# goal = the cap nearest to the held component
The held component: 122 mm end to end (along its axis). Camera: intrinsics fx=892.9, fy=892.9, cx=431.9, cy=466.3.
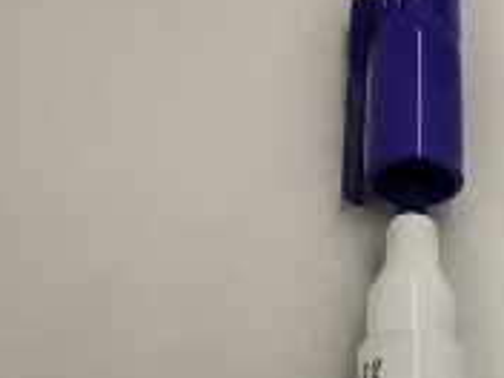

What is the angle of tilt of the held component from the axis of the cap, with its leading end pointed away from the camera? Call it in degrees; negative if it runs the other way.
5

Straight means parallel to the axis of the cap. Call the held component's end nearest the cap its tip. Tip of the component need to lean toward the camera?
Yes

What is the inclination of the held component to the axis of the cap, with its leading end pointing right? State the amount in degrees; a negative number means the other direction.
0

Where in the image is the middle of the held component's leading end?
(412, 185)

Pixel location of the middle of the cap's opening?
(414, 183)

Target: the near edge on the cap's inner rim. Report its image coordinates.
(414, 159)

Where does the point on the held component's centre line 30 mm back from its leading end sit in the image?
(410, 362)

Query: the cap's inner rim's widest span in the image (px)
84 px

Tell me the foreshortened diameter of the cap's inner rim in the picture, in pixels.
45 px

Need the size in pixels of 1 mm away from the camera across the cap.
3.5

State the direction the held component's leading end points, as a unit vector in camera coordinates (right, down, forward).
[0.01, -0.95, 0.32]

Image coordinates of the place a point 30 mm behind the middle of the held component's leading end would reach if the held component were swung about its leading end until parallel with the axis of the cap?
(411, 369)

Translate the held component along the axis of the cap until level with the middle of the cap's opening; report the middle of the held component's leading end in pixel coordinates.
(413, 176)
